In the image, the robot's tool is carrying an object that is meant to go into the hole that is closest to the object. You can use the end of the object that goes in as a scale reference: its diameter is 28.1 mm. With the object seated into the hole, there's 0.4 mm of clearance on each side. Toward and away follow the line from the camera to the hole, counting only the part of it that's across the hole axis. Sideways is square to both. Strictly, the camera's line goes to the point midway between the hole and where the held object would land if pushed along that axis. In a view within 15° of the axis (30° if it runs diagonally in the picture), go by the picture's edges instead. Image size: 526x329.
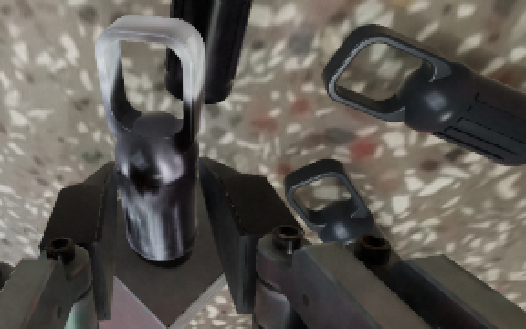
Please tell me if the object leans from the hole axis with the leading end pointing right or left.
right
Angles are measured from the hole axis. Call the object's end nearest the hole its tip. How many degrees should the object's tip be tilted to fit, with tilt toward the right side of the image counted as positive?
-17°
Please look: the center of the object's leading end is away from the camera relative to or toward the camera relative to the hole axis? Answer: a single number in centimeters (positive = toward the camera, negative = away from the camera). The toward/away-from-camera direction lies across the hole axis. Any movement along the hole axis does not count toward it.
0.8
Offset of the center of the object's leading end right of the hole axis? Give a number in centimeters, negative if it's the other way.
-0.1
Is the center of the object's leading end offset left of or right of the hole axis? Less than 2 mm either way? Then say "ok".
ok
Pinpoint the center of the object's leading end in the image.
(162, 232)
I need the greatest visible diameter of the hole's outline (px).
68 px
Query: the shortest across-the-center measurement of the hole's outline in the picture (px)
52 px
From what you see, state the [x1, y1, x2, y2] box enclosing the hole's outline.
[129, 212, 193, 268]
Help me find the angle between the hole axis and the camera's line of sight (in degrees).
40°
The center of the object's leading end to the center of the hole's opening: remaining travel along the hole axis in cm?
1.4 cm
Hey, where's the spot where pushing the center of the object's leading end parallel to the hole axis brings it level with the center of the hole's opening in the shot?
(153, 252)
